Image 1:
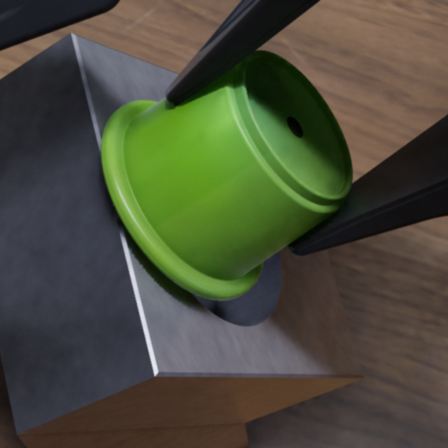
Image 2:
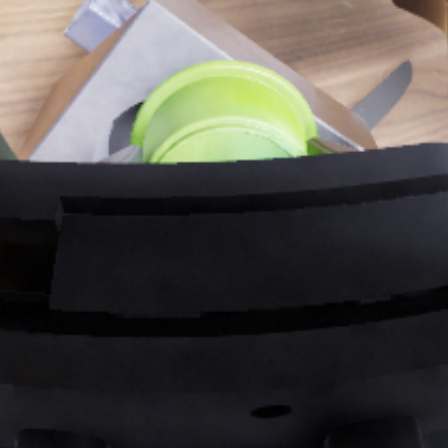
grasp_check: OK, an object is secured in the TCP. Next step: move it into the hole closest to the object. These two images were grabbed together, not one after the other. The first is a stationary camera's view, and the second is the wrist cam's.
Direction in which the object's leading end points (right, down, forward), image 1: [-0.74, 0.43, 0.51]
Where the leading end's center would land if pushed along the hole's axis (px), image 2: (225, 144)
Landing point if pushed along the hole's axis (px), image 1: (172, 206)
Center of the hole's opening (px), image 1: (216, 224)
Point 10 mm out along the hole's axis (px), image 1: (249, 208)
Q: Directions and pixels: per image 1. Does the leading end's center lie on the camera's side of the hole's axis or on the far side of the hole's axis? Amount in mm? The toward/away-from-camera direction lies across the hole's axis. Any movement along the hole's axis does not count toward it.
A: Camera's side, 14.2 mm
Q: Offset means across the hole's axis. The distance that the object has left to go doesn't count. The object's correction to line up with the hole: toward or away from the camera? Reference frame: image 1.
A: Away
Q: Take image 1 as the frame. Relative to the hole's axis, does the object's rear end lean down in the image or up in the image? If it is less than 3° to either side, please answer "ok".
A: Up
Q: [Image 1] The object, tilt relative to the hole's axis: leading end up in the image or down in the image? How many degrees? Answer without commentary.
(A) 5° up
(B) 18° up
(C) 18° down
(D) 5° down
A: D
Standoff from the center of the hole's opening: 3.0 mm
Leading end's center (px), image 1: (182, 201)
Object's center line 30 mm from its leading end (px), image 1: (281, 136)
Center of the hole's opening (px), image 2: (183, 181)
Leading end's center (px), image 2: (224, 148)
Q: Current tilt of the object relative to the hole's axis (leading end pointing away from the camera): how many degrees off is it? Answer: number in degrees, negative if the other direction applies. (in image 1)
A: 1
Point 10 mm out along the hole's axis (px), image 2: (179, 195)
